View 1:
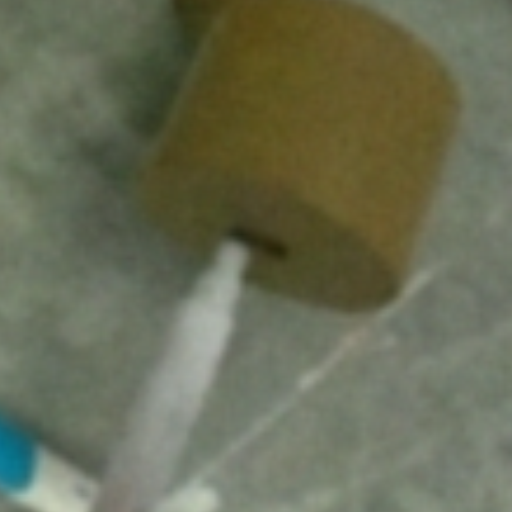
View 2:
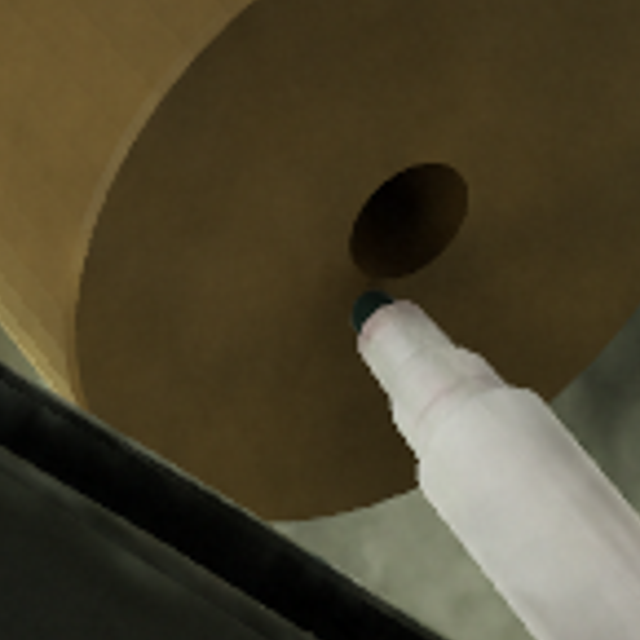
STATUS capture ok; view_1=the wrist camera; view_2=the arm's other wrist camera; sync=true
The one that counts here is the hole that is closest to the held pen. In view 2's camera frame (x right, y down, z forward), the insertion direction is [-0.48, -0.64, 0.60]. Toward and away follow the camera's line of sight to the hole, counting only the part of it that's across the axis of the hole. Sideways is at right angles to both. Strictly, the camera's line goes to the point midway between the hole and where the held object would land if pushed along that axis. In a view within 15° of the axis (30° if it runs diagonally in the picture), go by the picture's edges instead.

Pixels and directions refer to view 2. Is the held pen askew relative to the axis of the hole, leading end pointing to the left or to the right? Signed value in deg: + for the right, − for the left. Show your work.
Leading end at (364, 299)
30 mm back along its center line: (598, 592)
If it were straight, that would be at (622, 586)
The difference has a component of 21.1 px to the left
At about 17.03 px/mm, that's 21.1 / 17.03 = 1.2 mm
Its rear end leans asin(1.2 / 30) = 2° that way, so its leading end points to the right
Answer: 2

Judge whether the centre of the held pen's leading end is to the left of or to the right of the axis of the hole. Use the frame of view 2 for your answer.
Left

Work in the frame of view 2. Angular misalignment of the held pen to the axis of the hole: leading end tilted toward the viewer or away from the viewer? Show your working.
If it were straight, the held pen would be seen about 50° from end-on
It's seen about 47° from end-on
Its rear end leans 50 - 47 = 3° toward the viewer, so its leading end points away from the viewer
Answer: Away

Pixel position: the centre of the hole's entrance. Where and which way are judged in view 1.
(265, 245)

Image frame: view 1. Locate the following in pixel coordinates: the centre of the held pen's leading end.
(242, 229)

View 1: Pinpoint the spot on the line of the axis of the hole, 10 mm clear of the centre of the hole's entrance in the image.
(242, 297)

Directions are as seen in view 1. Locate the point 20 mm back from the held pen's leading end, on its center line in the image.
(197, 336)

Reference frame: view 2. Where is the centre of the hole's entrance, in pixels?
(409, 221)

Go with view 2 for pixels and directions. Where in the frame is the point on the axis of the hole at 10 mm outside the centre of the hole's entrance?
(492, 311)

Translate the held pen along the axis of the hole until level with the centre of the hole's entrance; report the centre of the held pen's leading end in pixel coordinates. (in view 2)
(360, 295)

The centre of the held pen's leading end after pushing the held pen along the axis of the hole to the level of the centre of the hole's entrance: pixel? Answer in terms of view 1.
(244, 227)
